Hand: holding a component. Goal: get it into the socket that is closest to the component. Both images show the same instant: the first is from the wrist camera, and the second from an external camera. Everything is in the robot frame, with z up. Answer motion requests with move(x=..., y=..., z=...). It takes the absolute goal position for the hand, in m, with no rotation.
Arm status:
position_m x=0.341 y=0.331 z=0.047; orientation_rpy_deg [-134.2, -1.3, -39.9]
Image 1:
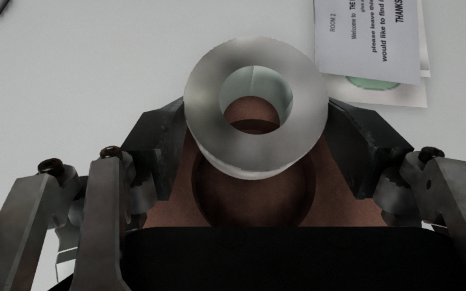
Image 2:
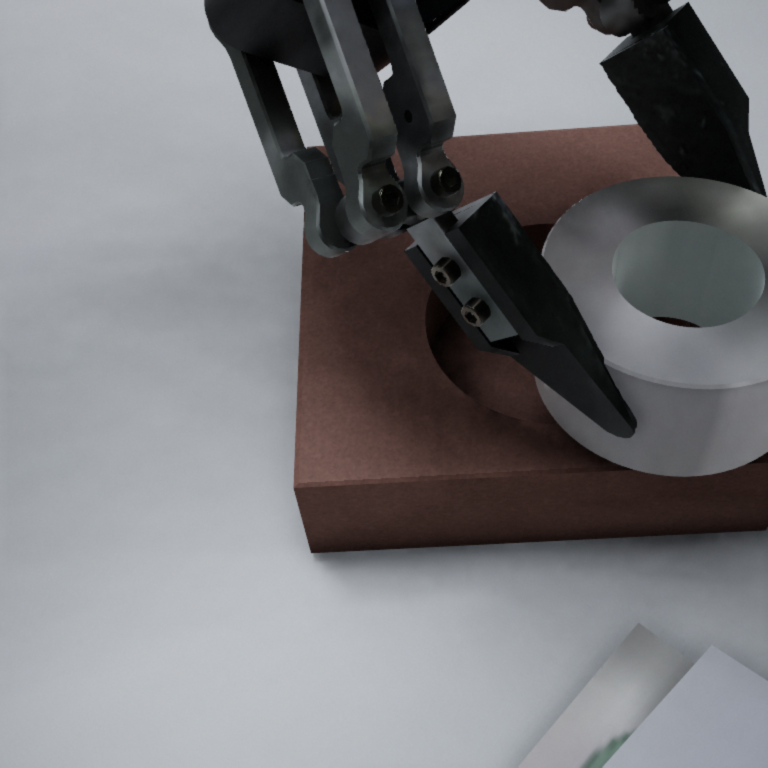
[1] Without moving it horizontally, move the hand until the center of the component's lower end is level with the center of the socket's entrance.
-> move(x=0.341, y=0.331, z=0.046)
